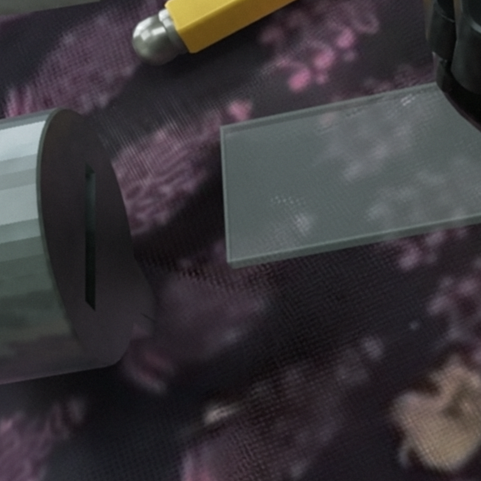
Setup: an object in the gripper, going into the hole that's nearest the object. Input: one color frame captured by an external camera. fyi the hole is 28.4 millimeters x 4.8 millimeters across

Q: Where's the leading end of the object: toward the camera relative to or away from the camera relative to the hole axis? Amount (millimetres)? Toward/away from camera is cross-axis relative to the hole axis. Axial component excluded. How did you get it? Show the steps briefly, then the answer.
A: Leading end at (226, 196), hole at (90, 235)
Gap along the axis ≈ 26.9 mm
Pushed straight in, it lands at (82, 224)
Its miss has a component of 5.3 px toward the camera
Scale that way ≈ 1.84 px/mm
Offset = 5.3 / 1.84 = 2.9 mm
Answer: toward, 2.9 mm
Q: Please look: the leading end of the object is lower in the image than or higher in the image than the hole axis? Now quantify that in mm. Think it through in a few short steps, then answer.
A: Leading end at (226, 196), hole at (90, 235)
Gap along the axis ≈ 26.9 mm
Pushed straight in, it lands at (82, 224)
Its miss has a component of 12.5 px up in the image
Scale that way ≈ 5.6 px/mm
Offset = 12.5 / 5.6 = 2.2 mm
Answer: higher, 2.2 mm
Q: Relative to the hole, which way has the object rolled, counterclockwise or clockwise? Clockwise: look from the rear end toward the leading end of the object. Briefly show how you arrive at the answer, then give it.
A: Across its leading end, its midline runs from (222, 129) to (229, 265)
Matched to the hole, that would run from (223, 131) to (228, 264)
So it's rolled about 2° counterclockwise
Answer: counterclockwise
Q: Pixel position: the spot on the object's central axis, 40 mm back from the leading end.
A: (450, 152)
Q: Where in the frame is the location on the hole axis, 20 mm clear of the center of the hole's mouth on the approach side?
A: (195, 215)
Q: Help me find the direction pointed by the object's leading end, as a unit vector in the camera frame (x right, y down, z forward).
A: [-0.94, 0.18, 0.30]
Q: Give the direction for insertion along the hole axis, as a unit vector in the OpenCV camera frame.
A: [-0.93, 0.18, 0.31]
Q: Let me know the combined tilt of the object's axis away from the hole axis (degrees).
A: 1 degree
